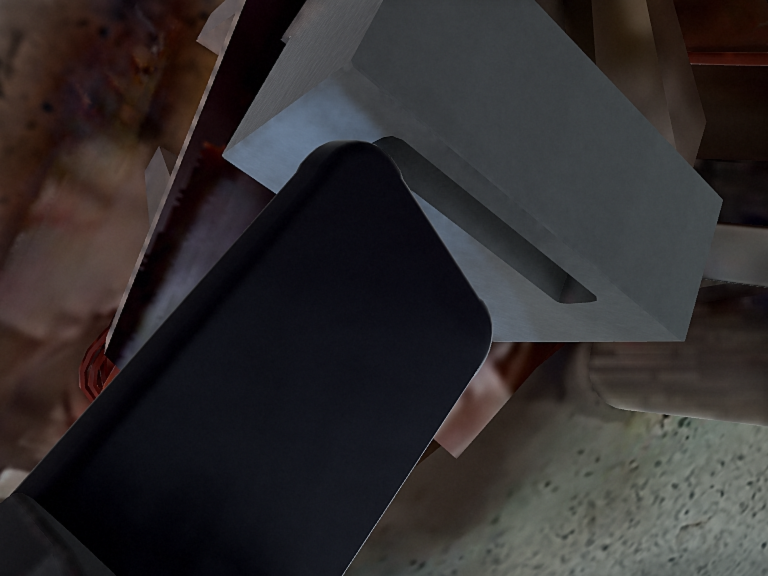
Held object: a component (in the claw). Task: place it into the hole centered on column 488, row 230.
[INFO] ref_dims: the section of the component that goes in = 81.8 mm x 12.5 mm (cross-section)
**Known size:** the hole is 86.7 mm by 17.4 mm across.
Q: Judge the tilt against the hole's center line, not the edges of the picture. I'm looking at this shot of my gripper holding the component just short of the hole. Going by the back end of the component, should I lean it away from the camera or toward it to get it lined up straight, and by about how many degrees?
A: Away from the camera, 2.3°
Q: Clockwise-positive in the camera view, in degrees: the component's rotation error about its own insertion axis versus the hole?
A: 16.3°
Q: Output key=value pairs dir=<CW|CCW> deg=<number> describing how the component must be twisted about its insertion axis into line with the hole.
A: dir=CCW deg=16.3
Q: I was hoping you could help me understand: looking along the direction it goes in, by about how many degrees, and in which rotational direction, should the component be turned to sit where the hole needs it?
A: 16.3° counterclockwise
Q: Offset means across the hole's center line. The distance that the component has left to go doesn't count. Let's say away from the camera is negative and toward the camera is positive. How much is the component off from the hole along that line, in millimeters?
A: +12.2 mm
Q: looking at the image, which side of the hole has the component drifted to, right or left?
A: left
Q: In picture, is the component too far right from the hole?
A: No
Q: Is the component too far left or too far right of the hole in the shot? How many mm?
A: Left, 13.4 mm
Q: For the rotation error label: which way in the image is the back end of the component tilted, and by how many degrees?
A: Left, 12.2°
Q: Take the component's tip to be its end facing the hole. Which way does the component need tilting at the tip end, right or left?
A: Left
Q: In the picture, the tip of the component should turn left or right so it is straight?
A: left
